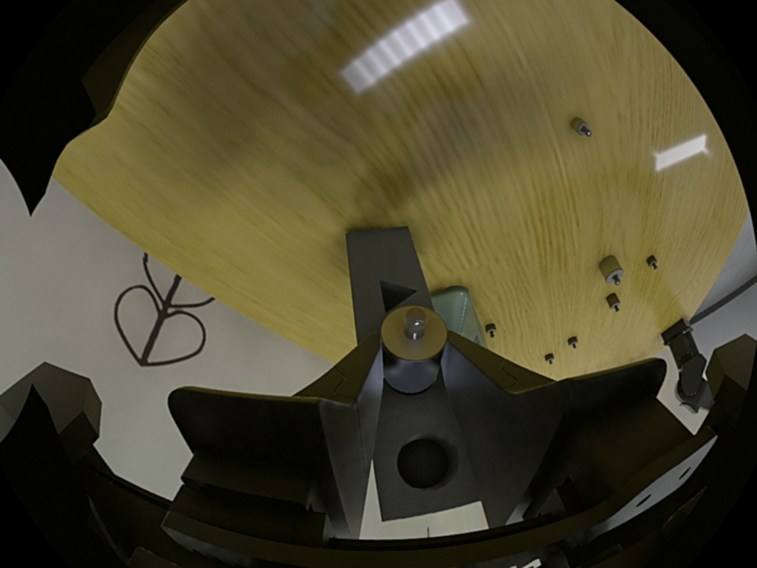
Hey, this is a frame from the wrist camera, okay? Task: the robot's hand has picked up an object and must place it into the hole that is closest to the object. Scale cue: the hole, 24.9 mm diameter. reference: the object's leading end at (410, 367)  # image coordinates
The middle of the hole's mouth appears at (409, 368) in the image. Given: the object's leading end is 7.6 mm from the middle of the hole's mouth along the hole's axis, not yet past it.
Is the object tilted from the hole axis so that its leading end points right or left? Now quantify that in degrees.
Right, 1°
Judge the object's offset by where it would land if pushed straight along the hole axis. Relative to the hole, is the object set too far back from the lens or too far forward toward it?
Too far forward toward the lens, 2.2 mm.
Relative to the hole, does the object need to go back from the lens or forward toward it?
Back from the lens, 2.2 mm.
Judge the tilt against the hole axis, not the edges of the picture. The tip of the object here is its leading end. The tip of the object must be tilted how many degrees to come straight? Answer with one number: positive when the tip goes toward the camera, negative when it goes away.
-5°
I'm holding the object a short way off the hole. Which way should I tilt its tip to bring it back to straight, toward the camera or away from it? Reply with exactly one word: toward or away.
away
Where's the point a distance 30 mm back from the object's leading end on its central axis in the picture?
(414, 325)
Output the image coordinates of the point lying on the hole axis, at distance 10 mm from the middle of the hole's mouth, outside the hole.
(411, 360)
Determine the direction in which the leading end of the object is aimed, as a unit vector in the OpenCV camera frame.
[0.04, 0.69, 0.72]
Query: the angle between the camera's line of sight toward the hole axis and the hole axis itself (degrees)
21°
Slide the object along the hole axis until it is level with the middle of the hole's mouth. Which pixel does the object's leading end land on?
(409, 373)
